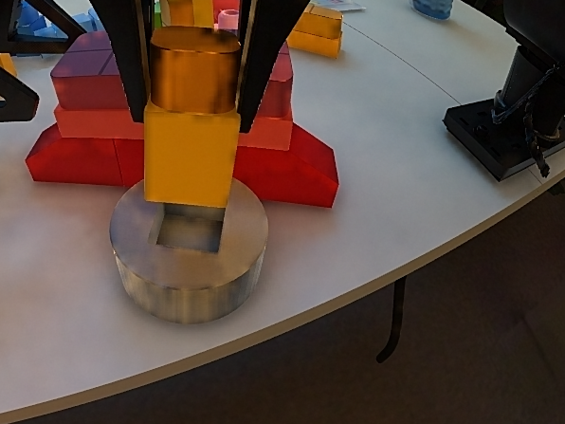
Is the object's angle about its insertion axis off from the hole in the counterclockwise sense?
Yes.
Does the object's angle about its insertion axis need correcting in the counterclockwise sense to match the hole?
No.
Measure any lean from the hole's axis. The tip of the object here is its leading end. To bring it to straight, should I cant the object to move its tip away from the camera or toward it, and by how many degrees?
Tip away from the camera, 6°
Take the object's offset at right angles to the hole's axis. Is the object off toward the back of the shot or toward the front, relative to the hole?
Toward the front
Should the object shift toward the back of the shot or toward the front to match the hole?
Toward the back
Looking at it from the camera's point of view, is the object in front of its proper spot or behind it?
front
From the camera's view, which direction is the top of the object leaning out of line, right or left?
Right
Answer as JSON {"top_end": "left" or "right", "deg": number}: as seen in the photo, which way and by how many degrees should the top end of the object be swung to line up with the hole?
{"top_end": "left", "deg": 6}
